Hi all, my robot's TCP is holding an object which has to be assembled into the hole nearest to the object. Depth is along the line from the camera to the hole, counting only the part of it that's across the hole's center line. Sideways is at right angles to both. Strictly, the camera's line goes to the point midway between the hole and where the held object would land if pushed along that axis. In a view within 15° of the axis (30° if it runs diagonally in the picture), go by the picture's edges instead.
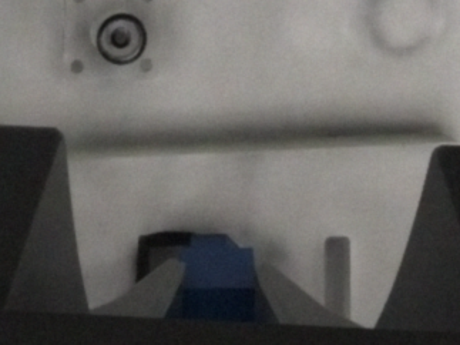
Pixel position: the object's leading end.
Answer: [218, 286]
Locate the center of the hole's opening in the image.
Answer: [177, 302]
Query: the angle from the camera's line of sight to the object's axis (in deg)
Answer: 23
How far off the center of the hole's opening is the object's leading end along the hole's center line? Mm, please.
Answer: 2.5 mm
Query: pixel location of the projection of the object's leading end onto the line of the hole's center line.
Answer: [179, 308]
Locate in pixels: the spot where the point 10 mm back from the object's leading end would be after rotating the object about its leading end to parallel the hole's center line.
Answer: [231, 309]
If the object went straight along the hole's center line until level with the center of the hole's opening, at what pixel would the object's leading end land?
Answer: [215, 281]
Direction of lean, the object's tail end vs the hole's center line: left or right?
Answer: left
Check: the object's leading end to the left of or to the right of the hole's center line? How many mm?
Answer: 7.2 mm right
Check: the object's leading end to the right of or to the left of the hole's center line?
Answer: right
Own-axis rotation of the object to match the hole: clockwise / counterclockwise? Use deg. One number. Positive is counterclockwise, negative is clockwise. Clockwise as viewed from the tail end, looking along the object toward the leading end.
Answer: -1
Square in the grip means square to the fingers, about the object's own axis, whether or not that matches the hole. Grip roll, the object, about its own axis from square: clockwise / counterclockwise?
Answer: counterclockwise
